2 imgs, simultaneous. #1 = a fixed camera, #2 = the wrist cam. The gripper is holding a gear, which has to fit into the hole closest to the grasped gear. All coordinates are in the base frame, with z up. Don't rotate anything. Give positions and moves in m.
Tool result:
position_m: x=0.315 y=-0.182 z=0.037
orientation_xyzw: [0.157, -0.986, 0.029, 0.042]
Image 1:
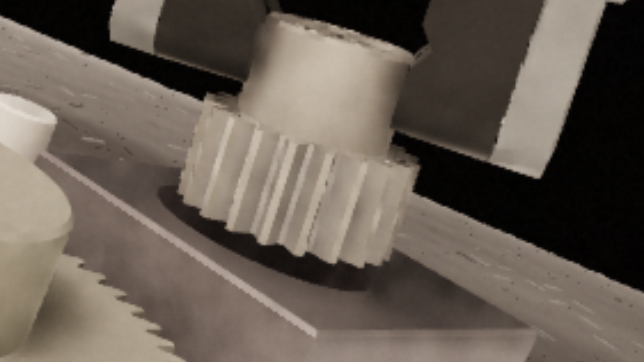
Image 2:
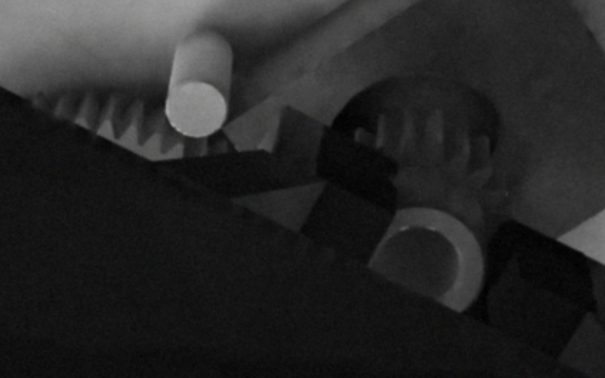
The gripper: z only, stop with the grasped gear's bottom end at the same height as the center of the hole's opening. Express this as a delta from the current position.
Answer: x=0.000 y=0.000 z=-0.003

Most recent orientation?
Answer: [0.157, -0.986, 0.029, 0.042]

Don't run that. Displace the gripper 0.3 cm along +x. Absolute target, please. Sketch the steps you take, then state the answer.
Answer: Now at x=0.315 y=-0.182 z=0.037
Move by x=0.003 y=0.000 z=0.000
x: 0.315 + 0.003 = 0.318
y: -0.182 + 0.000 = -0.182
z: 0.037 + 0.000 = 0.037
Final answer: x=0.318 y=-0.182 z=0.037
